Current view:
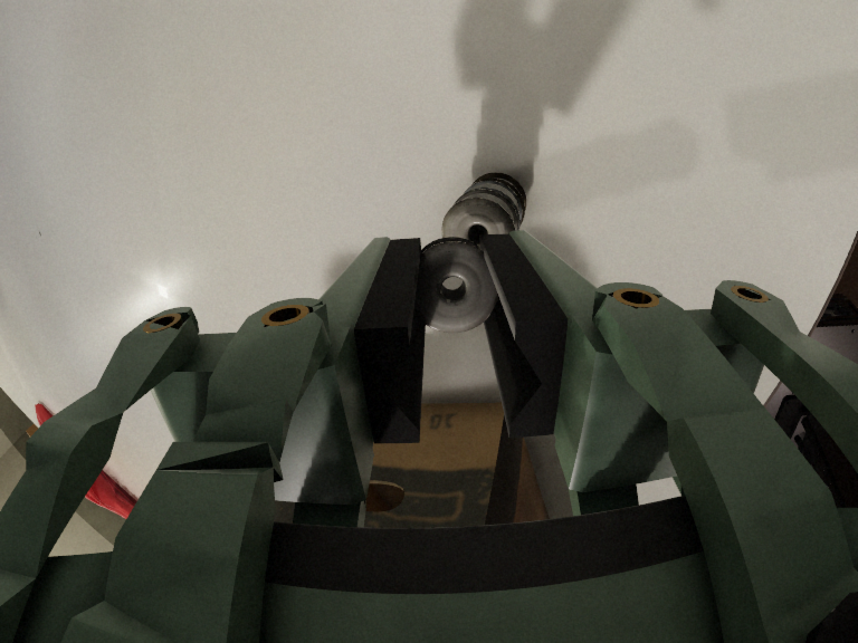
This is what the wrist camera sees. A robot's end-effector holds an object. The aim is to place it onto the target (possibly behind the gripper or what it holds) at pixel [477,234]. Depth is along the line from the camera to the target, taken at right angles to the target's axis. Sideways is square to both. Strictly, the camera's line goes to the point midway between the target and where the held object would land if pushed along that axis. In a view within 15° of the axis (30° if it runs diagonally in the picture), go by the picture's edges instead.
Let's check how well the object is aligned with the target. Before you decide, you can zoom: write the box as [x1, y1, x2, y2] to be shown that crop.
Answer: [380, 150, 550, 320]
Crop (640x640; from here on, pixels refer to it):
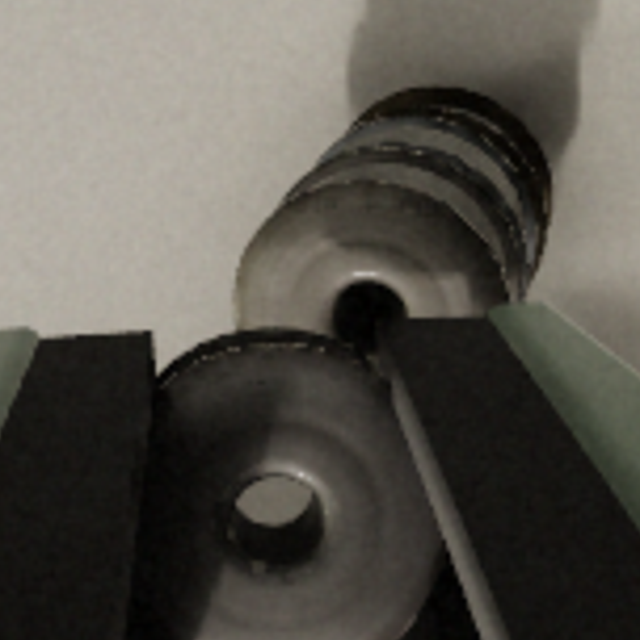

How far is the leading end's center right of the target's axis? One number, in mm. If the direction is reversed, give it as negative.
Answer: -1

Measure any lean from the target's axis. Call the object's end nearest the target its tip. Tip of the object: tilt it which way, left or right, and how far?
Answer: 7° to the right

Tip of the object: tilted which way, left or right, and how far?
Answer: 7° to the left

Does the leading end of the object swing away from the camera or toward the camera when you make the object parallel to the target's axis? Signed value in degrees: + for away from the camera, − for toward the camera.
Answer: -20

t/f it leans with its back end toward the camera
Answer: true

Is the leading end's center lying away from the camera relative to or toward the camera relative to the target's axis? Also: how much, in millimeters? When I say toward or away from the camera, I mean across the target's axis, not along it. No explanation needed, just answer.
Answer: Away, 7 mm
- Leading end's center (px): (272, 483)
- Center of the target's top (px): (368, 319)
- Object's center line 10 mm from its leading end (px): (276, 516)
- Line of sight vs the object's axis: 12°
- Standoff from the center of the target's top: 18 mm
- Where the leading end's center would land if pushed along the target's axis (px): (324, 382)
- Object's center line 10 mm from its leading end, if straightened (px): (236, 553)
